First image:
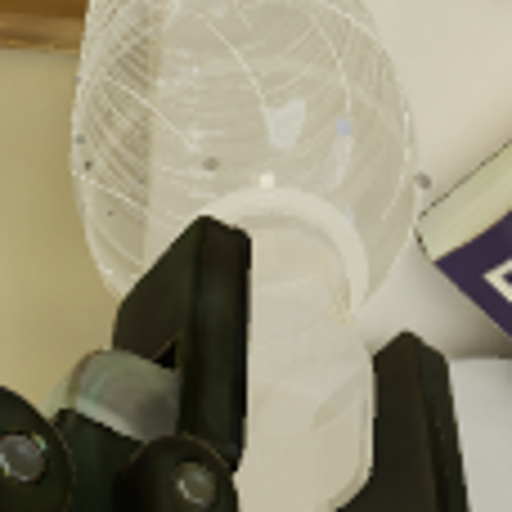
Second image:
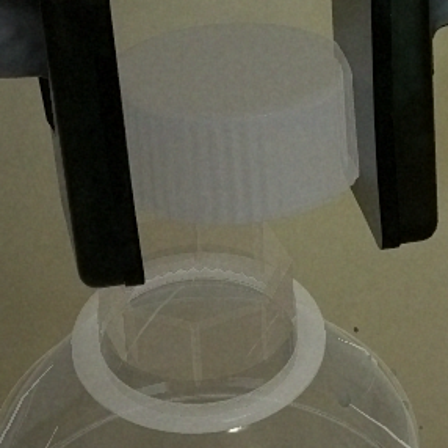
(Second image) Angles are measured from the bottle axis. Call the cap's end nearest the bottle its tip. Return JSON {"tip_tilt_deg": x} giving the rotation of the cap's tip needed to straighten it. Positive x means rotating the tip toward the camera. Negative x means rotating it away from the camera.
{"tip_tilt_deg": -14.6}

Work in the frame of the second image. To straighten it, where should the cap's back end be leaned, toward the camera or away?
It should be leaned toward the camera.

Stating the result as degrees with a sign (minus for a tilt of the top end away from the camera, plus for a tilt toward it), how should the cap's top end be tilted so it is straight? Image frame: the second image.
+14.6°

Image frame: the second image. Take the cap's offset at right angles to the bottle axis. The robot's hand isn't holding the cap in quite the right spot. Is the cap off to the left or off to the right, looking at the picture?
It's off to the right.

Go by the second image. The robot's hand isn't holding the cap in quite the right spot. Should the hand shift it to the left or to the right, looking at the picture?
It should shift it to the left.

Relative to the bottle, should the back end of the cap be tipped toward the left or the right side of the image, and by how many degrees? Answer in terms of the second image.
Toward the right side, 1.8 degrees

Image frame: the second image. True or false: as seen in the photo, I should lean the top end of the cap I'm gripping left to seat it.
False

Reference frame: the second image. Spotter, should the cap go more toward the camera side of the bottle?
No
